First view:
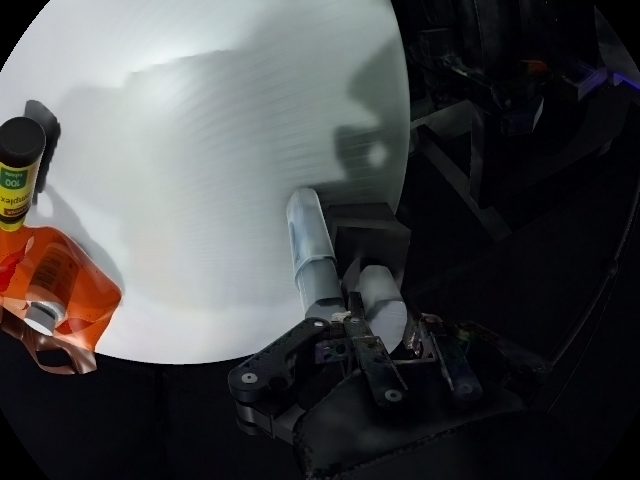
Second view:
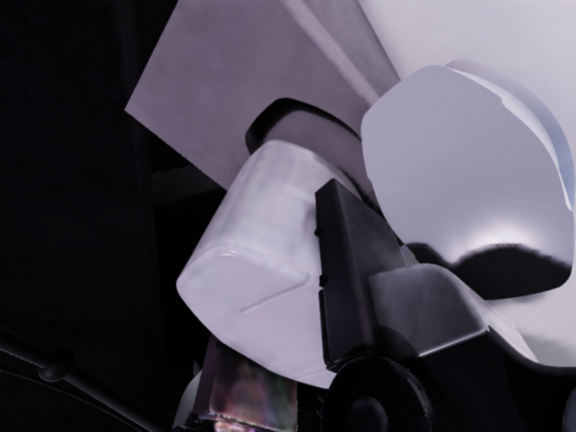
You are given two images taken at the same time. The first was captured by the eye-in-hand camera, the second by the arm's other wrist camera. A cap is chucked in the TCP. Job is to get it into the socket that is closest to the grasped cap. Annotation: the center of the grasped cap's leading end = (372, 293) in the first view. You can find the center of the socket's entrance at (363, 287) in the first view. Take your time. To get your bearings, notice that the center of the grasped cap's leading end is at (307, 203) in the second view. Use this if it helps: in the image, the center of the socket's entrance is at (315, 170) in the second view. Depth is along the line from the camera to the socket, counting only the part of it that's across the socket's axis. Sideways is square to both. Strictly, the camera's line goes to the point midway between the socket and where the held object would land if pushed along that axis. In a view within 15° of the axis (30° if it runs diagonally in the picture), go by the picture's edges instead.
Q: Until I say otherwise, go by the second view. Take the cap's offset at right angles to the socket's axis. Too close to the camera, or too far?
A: Too far.

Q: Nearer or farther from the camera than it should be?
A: farther

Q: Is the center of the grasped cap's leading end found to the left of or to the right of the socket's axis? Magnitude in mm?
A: 0.8 mm left

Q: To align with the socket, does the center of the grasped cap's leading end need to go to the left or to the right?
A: right

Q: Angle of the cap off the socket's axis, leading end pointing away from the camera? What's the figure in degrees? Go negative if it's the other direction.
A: 4

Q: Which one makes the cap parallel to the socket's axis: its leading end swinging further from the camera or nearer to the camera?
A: nearer
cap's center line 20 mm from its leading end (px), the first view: (376, 307)
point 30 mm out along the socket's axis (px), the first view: (371, 307)
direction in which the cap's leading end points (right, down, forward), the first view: [0.03, -0.32, 0.95]
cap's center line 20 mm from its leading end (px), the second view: (301, 244)
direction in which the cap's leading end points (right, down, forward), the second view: [0.14, -0.58, 0.80]
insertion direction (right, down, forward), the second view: [0.16, -0.63, 0.76]
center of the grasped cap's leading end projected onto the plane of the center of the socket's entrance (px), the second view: (311, 181)
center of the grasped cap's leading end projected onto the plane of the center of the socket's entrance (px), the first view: (368, 285)

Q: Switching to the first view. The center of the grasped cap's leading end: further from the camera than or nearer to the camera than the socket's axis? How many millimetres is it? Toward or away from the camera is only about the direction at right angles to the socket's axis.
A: 0.1 mm nearer
